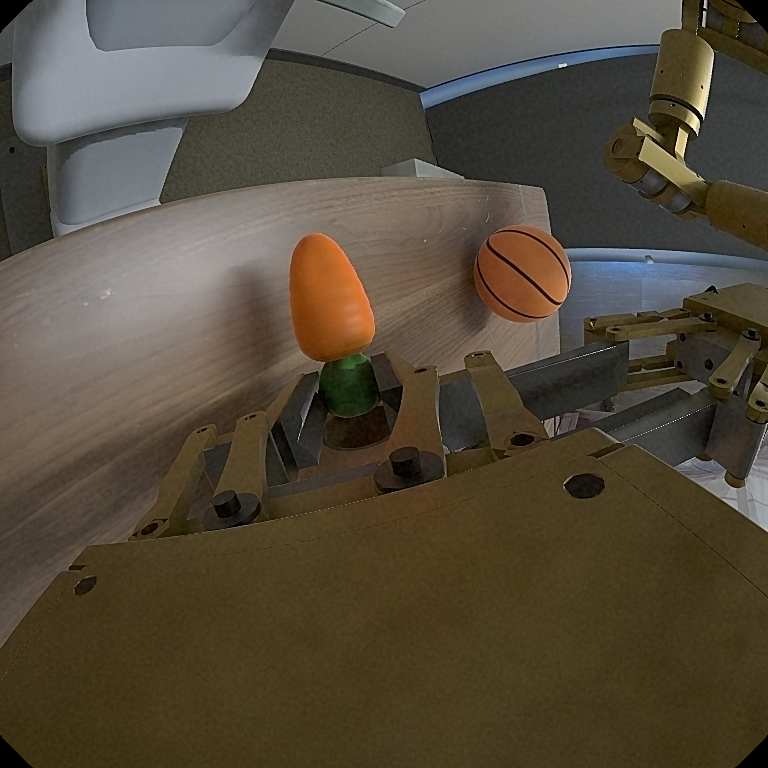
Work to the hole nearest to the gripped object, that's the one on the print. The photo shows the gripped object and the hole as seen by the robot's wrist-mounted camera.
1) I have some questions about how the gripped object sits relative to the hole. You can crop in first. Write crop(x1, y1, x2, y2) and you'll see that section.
crop(230, 170, 530, 470)
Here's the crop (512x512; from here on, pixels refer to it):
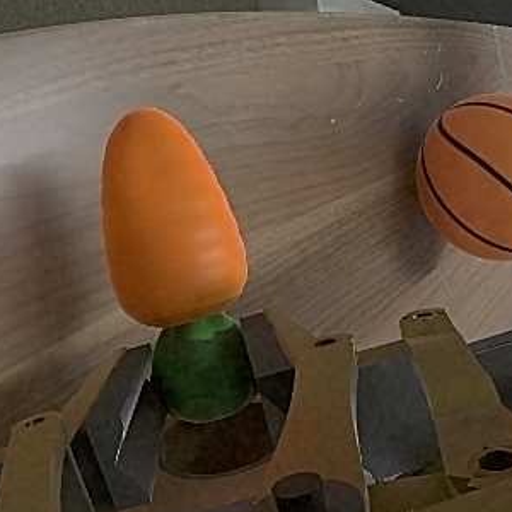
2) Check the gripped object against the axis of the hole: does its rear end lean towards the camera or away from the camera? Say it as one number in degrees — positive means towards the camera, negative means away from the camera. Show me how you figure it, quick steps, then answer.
If it were straight, the gripped object would be seen about 63° from end-on
It's seen about 76° from end-on
Its rear end leans 76 - 63 = 13° away from the camera, so its leading end points towards the camera
So: -13
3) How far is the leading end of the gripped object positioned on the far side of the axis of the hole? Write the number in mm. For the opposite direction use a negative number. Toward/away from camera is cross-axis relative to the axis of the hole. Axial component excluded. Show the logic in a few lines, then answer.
Leading end at (218, 416), hole at (225, 435)
Gap along the axis ≈ 2.8 mm
Pushed straight in, it lands at (220, 424)
Its miss has a component of 12.0 px away from the camera
Scale that way ≈ 1.61 px/mm
Offset = 12.0 / 1.61 = 7.5 mm
So: 7.5
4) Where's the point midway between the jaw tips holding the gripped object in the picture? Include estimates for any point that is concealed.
(203, 362)
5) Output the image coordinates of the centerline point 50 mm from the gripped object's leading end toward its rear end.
(174, 254)
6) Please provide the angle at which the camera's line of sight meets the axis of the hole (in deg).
61 degrees
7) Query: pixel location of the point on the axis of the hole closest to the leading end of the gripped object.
(223, 427)
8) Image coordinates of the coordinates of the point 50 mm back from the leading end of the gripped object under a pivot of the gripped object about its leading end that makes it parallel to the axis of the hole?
(174, 258)
